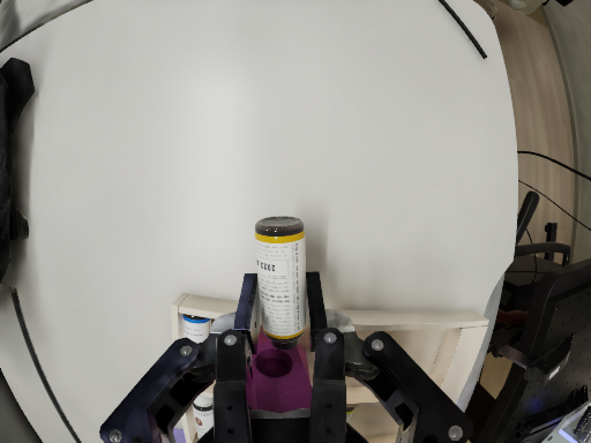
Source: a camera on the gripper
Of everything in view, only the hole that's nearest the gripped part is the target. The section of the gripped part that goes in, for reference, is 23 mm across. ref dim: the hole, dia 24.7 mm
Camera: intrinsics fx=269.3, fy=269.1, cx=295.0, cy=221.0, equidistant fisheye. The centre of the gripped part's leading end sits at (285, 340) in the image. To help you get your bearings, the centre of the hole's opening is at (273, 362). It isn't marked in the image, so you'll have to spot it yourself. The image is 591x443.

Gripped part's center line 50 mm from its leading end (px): (280, 260)
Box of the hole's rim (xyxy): [254, 348, 292, 377]
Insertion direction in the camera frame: [-0.12, 0.92, 0.36]
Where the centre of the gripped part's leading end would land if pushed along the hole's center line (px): (280, 369)
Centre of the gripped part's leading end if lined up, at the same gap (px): (277, 333)
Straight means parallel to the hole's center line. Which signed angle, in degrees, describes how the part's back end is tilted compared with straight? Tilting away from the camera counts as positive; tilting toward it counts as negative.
+6°
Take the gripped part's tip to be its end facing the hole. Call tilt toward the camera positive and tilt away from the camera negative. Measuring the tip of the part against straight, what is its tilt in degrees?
+6°
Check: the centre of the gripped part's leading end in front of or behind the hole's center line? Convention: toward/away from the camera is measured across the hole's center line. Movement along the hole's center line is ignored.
In front
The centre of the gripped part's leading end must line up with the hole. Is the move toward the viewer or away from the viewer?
Away
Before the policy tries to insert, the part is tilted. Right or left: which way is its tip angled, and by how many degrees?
Right, 8 degrees
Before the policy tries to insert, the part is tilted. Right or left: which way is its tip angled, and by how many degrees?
Right, 8 degrees
